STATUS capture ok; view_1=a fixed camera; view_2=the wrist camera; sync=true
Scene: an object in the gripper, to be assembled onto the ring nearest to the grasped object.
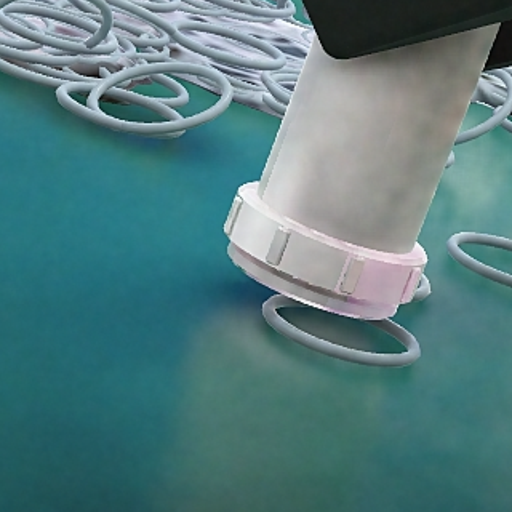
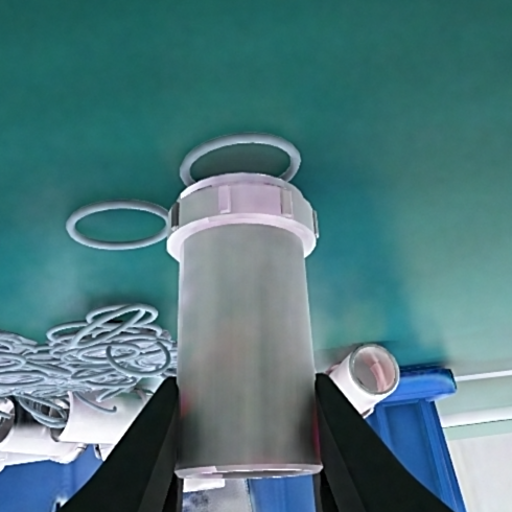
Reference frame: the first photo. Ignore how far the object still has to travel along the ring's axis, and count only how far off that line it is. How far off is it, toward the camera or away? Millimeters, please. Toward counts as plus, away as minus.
-5.3 mm
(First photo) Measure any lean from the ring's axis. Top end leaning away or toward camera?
away
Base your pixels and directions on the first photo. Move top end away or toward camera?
toward
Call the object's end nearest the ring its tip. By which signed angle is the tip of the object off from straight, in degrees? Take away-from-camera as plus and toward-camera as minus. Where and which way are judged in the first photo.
-3.4°
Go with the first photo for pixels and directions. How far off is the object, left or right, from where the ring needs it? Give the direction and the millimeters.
6.4 mm left
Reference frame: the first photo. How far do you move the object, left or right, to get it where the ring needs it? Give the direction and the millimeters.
6.4 mm right
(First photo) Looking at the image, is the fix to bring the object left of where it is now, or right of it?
The fix is to bring it right.
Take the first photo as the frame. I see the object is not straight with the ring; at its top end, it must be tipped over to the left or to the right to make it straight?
It must be tipped to the left.
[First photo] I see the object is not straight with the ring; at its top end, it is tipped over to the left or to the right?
It is tipped to the right.
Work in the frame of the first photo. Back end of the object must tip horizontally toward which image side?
Left
